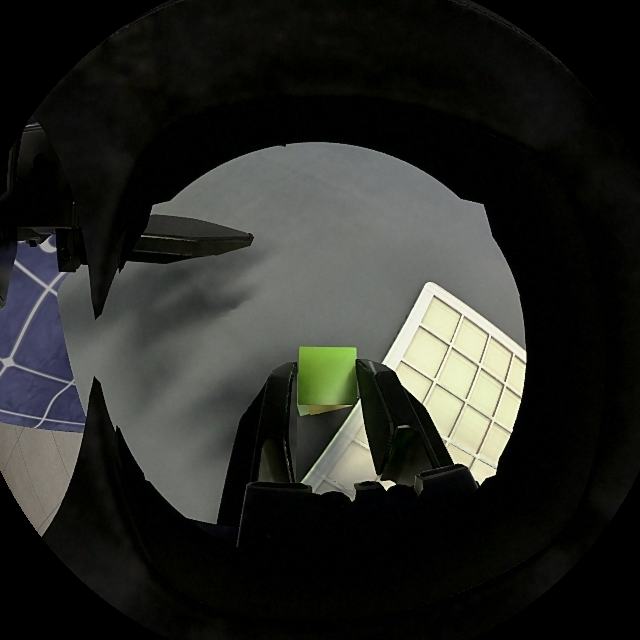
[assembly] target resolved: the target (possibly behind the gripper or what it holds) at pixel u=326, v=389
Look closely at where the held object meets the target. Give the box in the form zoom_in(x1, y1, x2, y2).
zoom_in(250, 310, 380, 440)
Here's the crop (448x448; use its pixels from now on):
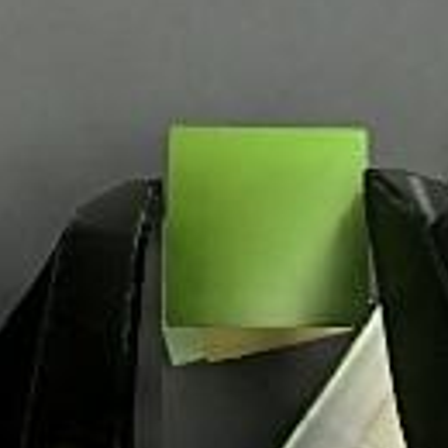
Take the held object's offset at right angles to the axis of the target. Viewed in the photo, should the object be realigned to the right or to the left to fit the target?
Right
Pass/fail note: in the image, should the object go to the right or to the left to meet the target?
To the right
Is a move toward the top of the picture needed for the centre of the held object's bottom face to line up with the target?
No
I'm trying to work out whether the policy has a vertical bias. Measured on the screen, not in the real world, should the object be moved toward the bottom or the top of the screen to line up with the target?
Bottom
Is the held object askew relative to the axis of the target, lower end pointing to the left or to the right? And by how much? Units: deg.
Unclear from this view: probably between 19° left and 25° right. A closer look or another angle would help.
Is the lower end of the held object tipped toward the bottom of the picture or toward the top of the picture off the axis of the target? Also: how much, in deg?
Unclear from this view: probably between 28° up and 17° down. A closer look or another angle would help.
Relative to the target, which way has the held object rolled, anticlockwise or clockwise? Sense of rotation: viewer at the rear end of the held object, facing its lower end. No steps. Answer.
Clockwise
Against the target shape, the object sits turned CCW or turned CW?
CW
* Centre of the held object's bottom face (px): x=267, y=228
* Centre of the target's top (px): x=264, y=273
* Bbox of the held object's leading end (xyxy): [165, 130, 366, 326]
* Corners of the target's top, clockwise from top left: x=174, y=216, x=320, y=185, x=356, y=329, x=205, y=363
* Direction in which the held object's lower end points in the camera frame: [-0.04, 0.34, 0.94]
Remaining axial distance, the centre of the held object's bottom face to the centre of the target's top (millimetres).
Unclear when looking along the axis: roughly 25 to 40 mm. A side view would help.
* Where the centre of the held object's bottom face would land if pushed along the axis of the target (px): x=255, y=260
